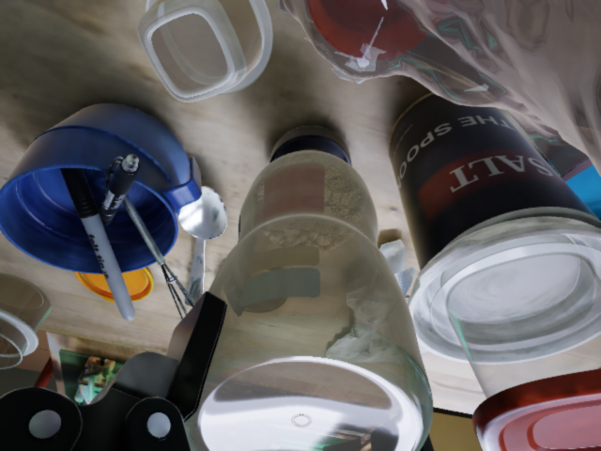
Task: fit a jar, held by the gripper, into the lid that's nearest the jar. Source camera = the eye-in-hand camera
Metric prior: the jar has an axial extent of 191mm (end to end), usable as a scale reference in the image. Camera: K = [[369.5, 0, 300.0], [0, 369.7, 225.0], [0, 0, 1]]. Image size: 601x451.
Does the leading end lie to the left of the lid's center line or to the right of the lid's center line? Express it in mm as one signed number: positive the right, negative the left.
-0.3

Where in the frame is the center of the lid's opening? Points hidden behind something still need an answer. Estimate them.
(310, 173)

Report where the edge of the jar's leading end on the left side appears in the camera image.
(271, 184)

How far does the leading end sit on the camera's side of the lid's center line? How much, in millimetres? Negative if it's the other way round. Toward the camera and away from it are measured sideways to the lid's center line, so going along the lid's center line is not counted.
-2.7

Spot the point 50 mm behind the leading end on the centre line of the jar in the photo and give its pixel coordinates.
(309, 216)

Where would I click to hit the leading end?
(309, 185)

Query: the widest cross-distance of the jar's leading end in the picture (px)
75 px

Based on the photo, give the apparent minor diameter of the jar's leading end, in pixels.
70 px

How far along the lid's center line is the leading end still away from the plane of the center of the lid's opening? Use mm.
12.8 mm

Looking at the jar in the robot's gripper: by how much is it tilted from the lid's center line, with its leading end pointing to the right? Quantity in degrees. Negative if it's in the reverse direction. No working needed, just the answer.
0

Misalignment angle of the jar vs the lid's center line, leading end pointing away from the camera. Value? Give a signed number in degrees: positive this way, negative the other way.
11

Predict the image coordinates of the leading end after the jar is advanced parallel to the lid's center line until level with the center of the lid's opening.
(309, 176)

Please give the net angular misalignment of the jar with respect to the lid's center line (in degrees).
11°
